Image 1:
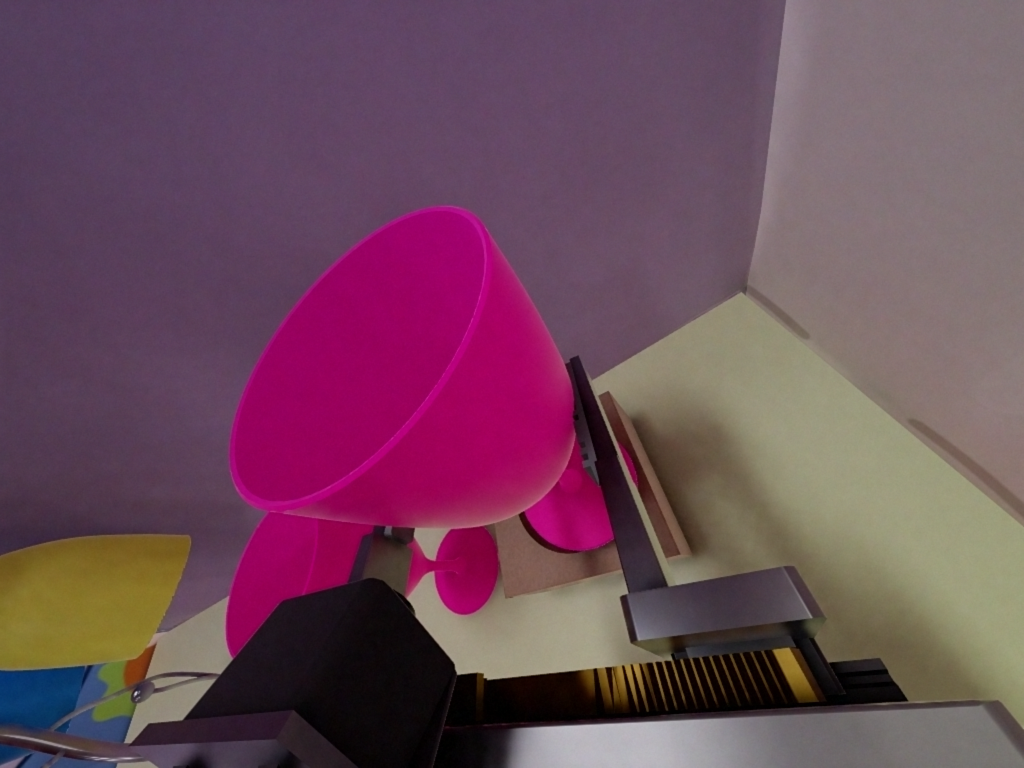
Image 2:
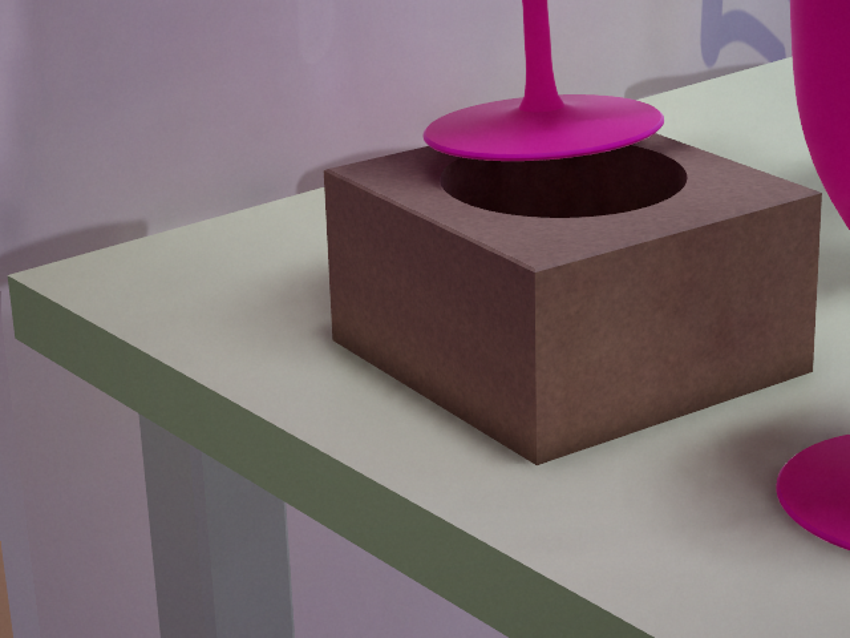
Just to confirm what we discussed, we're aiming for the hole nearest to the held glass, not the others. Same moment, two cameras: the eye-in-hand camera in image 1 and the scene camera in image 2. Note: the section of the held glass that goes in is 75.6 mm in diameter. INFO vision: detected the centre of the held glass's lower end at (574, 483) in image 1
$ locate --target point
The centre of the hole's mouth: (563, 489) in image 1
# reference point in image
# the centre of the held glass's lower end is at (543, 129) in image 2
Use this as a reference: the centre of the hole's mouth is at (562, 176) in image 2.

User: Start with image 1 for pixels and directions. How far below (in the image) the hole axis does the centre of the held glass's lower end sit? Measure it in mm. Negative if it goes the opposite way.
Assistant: -7
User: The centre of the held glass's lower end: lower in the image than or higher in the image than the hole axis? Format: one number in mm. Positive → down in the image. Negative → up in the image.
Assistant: -7
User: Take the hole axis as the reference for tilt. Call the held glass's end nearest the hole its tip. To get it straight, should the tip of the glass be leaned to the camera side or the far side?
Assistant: Lean it 3° to the camera side.
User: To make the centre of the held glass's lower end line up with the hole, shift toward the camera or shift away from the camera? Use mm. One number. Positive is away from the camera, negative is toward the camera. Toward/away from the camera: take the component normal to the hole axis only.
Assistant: 11
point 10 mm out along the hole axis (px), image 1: (557, 487)
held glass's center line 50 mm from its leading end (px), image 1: (543, 462)
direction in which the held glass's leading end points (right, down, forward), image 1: [0.47, 0.45, 0.76]
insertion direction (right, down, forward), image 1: [0.53, 0.41, 0.74]
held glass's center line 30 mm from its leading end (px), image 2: (537, 34)
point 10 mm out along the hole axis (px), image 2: (562, 145)
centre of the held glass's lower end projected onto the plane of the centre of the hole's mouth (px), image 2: (543, 165)
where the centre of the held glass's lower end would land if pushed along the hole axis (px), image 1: (581, 486)
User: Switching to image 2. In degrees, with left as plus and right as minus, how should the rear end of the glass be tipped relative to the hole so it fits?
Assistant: -3°
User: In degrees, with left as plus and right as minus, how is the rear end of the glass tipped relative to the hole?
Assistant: +3°
